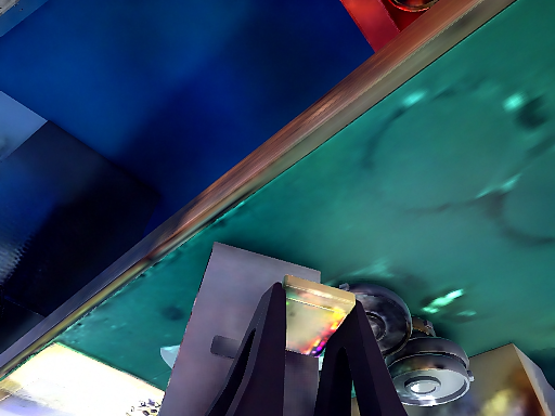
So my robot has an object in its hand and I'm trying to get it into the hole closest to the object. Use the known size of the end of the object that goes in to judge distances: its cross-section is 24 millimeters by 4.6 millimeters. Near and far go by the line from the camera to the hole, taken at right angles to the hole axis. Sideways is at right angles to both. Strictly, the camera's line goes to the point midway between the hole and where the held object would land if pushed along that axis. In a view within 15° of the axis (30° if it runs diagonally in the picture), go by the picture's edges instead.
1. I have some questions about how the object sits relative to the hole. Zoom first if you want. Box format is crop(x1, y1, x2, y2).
crop(140, 196, 360, 416)
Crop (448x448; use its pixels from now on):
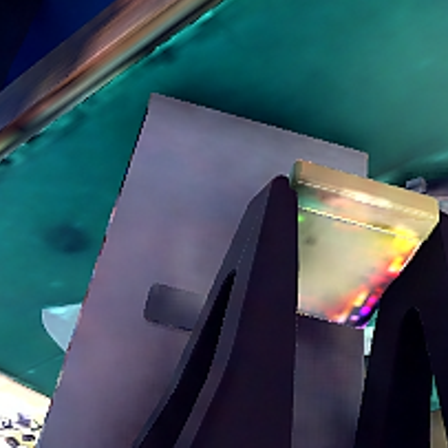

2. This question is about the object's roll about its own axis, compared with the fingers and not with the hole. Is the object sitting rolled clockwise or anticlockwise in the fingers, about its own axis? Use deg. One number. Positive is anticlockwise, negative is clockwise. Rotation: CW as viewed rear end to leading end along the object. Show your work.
Across its leading end, its midline runs from (238, 288) to (364, 321)
Square in the fingers, that would run from (237, 292) to (364, 316)
So it's rolled about 4° clockwise
=> -4

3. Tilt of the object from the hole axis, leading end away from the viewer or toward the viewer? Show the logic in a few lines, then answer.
Leading end at (301, 304)
30 mm back along its center line: (360, 200)
If it were straight, that would be at (360, 209)
The difference has a component of 8.1 px away from the viewer
At about 4.8 px/mm, that's 8.1 / 4.8 = 1.7 mm
Its rear end leans asin(1.7 / 30) = 3° that way, so its leading end points toward the viewer
=> Toward
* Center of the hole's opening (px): (216, 317)
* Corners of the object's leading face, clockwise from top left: (239, 277), (364, 310), (364, 332), (236, 299)
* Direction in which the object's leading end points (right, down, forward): [-0.29, 0.76, 0.58]
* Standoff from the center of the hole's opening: 11.6 mm
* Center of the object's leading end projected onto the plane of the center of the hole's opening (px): (283, 335)
